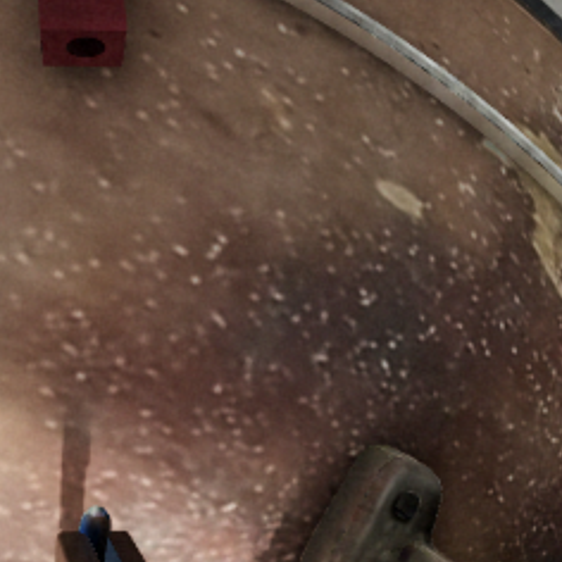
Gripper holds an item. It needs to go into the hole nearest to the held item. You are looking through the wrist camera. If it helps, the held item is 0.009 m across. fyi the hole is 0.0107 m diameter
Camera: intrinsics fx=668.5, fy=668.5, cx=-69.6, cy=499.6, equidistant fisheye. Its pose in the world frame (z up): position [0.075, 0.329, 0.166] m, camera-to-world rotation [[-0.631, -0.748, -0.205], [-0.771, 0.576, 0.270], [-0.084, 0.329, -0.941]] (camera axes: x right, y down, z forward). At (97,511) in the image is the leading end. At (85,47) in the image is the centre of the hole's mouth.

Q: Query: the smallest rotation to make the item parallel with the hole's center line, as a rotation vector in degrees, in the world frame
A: [18, 22, -1]
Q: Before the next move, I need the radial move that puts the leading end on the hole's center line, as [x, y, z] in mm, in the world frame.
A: [1.2, 1.6, -0.4]
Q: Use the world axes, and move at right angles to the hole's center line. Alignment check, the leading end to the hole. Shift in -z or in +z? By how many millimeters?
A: -z, 0.4 mm
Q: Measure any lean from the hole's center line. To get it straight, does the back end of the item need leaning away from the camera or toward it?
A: Toward the camera
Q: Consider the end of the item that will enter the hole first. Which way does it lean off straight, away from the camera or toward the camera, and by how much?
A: Toward the camera, 28°
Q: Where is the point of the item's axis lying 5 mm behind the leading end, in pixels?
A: (95,527)
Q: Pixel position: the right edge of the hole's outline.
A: (105,47)
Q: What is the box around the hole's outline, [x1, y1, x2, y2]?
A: [66, 37, 105, 57]
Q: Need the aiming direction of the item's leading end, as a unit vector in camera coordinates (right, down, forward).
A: [-0.03, -0.83, -0.56]
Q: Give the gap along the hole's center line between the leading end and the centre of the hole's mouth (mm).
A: 124.9 mm
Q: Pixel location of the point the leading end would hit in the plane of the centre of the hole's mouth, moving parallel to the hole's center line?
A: (93,47)
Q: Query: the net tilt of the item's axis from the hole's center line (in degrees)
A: 29 deg
